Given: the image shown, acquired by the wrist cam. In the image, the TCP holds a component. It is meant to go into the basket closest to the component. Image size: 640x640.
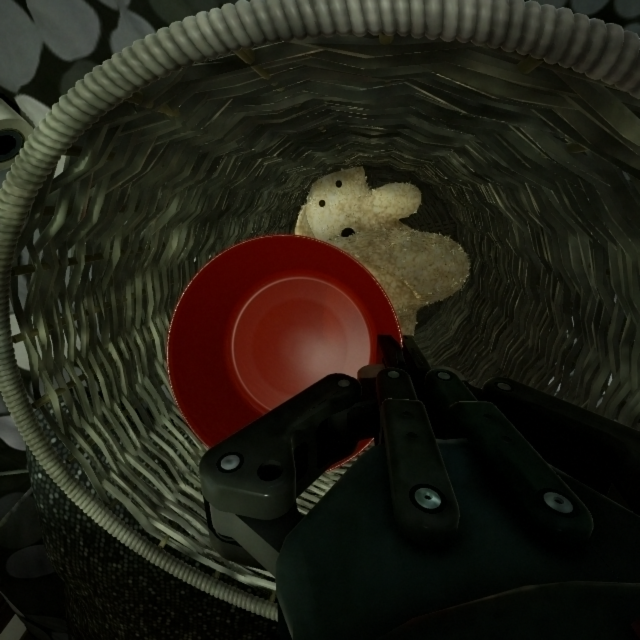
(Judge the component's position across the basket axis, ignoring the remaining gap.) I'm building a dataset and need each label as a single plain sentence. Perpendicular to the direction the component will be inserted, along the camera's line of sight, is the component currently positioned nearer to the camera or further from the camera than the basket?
It is positioned further from the camera.
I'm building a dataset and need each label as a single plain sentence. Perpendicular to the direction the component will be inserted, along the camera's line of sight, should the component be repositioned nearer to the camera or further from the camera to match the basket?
It should be repositioned nearer to the camera.
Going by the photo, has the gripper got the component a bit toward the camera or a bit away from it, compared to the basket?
A bit away from the camera, 4.3 mm.
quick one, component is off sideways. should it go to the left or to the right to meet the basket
to the right
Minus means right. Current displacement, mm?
34.8 mm
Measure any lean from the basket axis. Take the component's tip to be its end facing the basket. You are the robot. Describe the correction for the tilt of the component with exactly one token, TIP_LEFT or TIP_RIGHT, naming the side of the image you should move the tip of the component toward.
TIP_LEFT
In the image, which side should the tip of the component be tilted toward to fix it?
Left
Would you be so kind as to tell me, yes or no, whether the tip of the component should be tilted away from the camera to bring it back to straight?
No
